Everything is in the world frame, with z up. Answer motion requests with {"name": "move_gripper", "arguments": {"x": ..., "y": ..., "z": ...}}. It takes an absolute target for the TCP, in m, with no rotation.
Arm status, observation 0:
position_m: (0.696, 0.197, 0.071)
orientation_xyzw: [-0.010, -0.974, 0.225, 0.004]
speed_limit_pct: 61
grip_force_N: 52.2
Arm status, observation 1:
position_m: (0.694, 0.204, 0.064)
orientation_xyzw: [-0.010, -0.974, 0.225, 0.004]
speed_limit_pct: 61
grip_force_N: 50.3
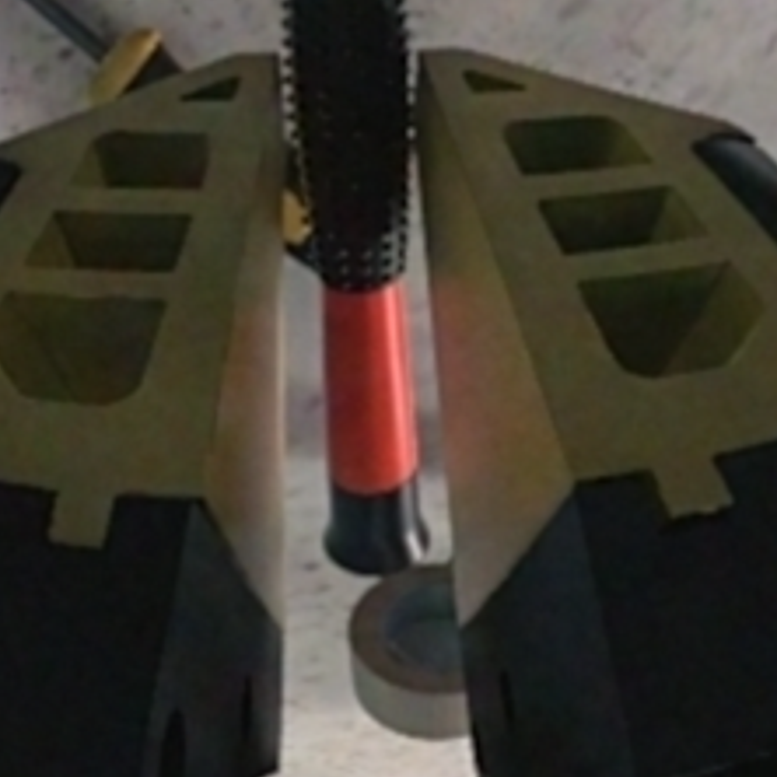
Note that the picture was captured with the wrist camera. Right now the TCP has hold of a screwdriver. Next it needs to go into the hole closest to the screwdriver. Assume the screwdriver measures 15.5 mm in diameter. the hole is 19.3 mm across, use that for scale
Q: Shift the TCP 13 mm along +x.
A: {"name": "move_gripper", "arguments": {"x": 0.707, "y": 0.204, "z": 0.064}}
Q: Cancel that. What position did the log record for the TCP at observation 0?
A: (0.696, 0.197, 0.071)
